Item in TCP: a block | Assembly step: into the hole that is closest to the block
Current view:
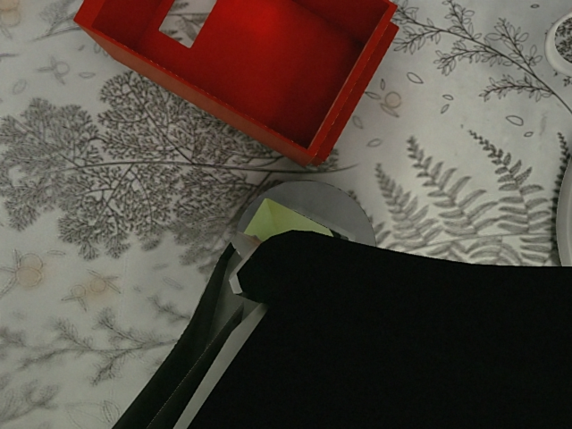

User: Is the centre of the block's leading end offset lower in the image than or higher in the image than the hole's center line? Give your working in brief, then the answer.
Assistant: Leading end at [278, 243], hole at [305, 252]
Gap along the axis ≈ 21.6 mm
Pushed straight in, it lands at [277, 237]
Its miss has a component of 15.2 px up in the image
Scale that way ≈ 2.54 px/mm
Offset = 15.2 / 2.54 = 6.0 mm
Final answer: higher
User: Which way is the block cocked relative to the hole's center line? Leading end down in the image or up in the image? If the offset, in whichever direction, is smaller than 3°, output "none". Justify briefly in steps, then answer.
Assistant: Leading end at [278, 243]
10 mm back along its center line: [283, 259]
If it were straight, that would be at [279, 247]
The difference has a component of 12.7 px down in the image
At about 3.29 px/mm, that's 12.7 / 3.29 = 3.9 mm
Its tail end leans asin(3.9 / 10) = 23° that way, so its leading end points up in the image
Final answer: up
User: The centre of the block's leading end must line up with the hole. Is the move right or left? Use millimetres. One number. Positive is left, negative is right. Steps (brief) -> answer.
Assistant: Leading end at [278, 243], hole at [305, 252]
Gap along the axis ≈ 21.6 mm
Pushed straight in, it lands at [277, 237]
Its miss has a component of 28.0 px left
Scale that way ≈ 2.54 px/mm
Offset = 28.0 / 2.54 = 11.0 mm
Final answer: -11.0
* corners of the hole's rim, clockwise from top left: [291, 207], [349, 238], [319, 297], [260, 267]
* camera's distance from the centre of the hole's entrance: 14.0 cm
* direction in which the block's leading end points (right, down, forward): [-0.17, -0.41, 0.90]
